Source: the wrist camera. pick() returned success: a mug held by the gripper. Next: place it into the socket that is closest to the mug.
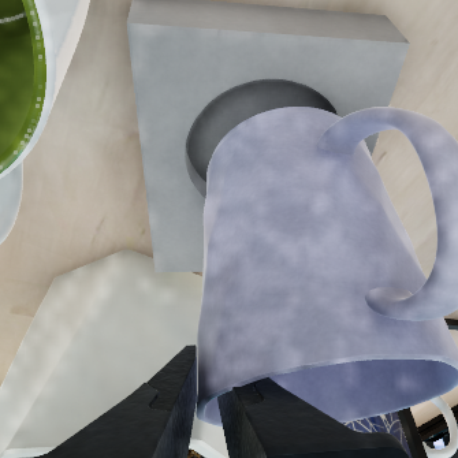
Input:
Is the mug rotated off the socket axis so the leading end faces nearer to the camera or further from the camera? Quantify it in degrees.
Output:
nearer, 10.5 degrees
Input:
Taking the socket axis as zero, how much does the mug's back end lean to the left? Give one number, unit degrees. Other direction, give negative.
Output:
2.7
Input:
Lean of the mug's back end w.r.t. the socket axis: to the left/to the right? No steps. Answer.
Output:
left
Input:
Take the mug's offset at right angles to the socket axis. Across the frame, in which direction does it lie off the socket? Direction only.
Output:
right
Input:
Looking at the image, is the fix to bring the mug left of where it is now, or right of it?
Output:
The fix is to bring it left.
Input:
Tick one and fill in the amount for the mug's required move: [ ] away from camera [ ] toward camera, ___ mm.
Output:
Toward camera, 3.3 mm
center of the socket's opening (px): (266, 157)
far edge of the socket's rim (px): (281, 215)
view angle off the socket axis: 35.3 degrees
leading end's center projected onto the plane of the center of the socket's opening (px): (284, 159)
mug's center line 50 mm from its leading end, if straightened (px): (307, 251)
